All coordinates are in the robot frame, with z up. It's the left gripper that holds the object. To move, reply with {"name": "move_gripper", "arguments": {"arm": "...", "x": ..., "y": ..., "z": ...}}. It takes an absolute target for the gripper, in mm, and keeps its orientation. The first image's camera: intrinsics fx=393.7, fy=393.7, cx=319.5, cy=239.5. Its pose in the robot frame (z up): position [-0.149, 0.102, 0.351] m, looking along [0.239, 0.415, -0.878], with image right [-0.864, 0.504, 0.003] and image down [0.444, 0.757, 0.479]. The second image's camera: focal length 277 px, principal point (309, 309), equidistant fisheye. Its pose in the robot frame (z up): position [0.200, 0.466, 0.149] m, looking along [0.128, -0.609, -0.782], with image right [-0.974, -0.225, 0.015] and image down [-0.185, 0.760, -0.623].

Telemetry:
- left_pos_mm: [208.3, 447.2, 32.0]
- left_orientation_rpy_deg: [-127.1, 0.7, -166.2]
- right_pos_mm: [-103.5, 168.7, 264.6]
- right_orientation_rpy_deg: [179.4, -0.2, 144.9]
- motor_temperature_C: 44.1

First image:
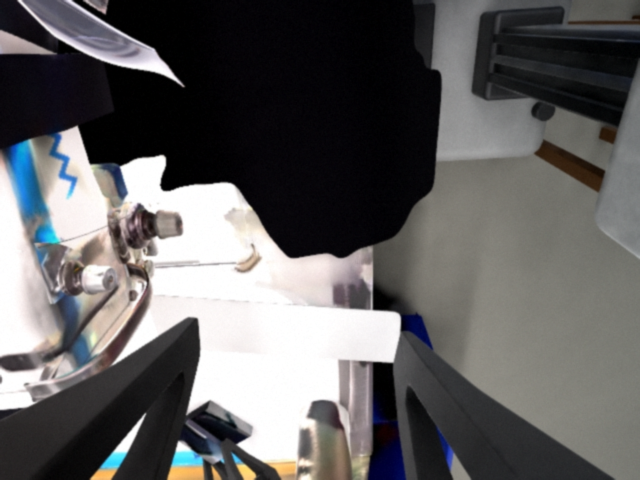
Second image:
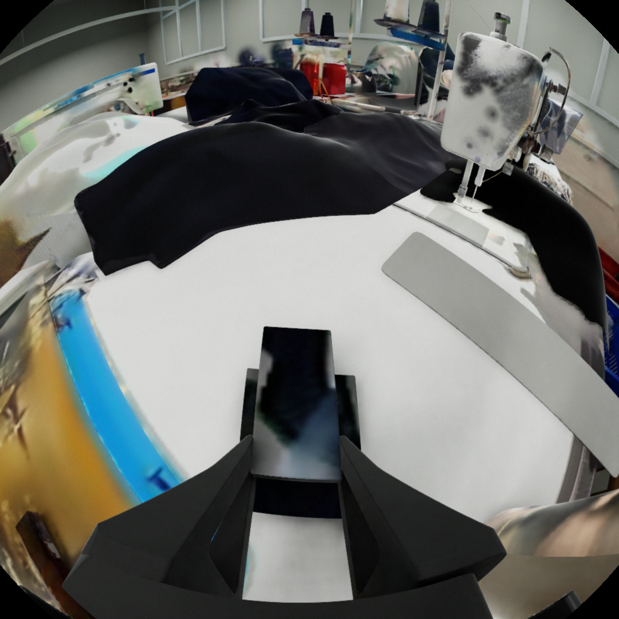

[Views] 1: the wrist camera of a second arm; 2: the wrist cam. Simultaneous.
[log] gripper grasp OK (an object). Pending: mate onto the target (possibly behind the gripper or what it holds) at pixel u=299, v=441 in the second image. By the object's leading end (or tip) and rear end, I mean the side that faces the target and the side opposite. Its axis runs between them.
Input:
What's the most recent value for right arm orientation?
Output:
[179.4, -0.2, 144.9]
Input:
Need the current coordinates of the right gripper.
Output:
[-103.5, 168.7, 264.6]
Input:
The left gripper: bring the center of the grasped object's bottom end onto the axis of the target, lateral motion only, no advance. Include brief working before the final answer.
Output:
Now at [208.3, 447.2, 32.0]
Move by [-4.5, 14.4, 0.0]
x: 208.3 - 4.5 = 203.8
y: 447.2 + 14.4 = 461.6
z: 32.0 + 0.0 = 32.0
Final answer: {"name": "move_gripper", "arguments": {"arm": "left", "x": 203.8, "y": 461.6, "z": 32.0}}
